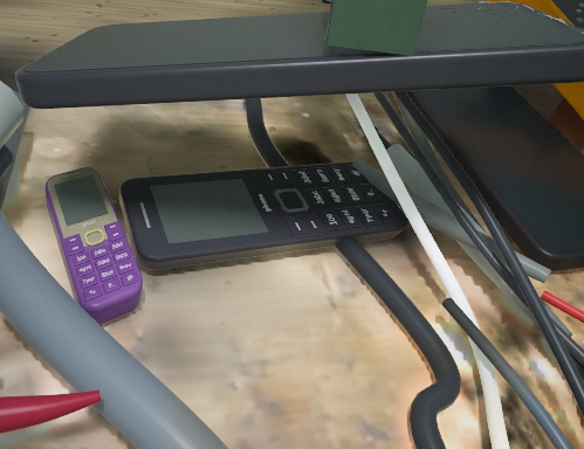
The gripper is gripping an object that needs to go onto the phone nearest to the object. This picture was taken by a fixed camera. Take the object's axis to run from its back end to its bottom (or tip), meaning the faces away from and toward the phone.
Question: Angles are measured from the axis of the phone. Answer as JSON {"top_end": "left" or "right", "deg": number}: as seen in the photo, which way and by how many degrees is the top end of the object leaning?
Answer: {"top_end": "left", "deg": 15}
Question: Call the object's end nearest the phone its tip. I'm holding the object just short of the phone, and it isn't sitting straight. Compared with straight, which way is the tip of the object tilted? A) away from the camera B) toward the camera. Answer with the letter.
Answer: B
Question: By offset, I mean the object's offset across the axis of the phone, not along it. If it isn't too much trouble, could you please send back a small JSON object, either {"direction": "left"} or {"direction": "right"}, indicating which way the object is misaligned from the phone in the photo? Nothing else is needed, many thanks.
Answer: {"direction": "right"}
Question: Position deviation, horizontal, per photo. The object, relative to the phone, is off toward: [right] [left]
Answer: Right
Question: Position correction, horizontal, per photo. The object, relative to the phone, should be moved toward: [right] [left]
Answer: Left
